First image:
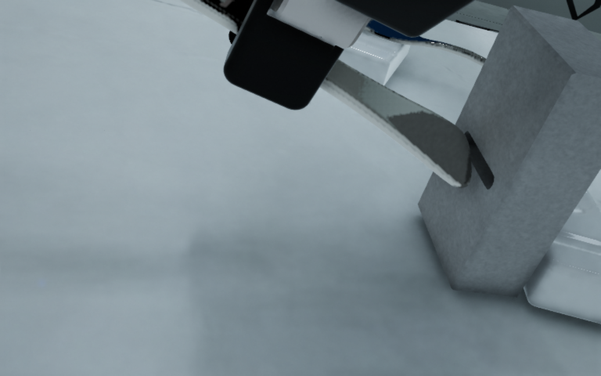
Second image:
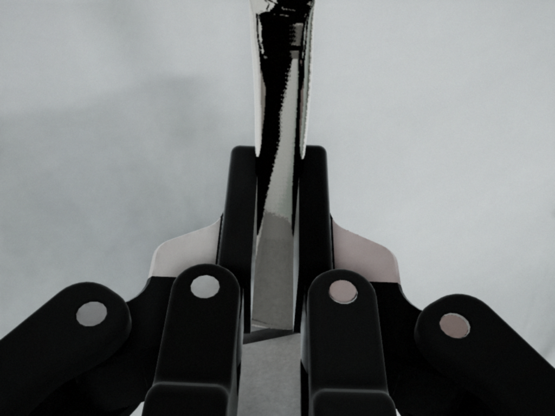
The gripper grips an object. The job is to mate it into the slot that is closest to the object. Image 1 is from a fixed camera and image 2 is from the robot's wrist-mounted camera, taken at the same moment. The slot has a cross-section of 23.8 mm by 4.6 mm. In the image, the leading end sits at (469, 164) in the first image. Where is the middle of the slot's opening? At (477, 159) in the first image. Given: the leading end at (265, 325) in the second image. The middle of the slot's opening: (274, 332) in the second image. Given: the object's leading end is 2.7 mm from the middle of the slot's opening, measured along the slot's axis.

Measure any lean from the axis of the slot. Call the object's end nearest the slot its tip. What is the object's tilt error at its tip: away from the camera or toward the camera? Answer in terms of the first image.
The tip is off by 6° away from the camera.

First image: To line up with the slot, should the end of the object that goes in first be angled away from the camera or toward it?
toward

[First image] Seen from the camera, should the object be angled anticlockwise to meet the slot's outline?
Yes

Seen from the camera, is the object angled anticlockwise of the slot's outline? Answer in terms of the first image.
No

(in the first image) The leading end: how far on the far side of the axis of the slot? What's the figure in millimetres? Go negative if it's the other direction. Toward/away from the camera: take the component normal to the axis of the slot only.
-1.3

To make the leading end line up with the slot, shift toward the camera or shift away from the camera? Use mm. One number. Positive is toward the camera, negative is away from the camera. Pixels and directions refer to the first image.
-1.3

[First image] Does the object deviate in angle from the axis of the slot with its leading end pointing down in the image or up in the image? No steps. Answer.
down

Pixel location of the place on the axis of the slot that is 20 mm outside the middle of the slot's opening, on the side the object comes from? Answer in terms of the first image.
(409, 147)

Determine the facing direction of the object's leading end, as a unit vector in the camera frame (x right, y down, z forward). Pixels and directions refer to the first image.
[0.82, 0.44, 0.35]

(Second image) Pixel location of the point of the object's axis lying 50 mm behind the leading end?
(268, 230)

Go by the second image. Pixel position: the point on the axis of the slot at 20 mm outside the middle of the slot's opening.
(265, 283)

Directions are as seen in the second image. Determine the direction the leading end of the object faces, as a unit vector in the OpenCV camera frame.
[-0.03, 0.60, 0.80]

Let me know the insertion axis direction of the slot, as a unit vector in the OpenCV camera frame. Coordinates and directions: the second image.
[0.11, 0.82, 0.57]

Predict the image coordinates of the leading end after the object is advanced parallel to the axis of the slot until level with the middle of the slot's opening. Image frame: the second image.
(266, 331)

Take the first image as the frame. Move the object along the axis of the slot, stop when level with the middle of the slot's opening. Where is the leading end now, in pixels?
(478, 166)

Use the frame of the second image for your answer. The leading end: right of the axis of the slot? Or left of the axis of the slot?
left

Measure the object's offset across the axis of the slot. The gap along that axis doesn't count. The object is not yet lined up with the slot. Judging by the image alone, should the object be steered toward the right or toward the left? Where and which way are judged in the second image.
Toward the right
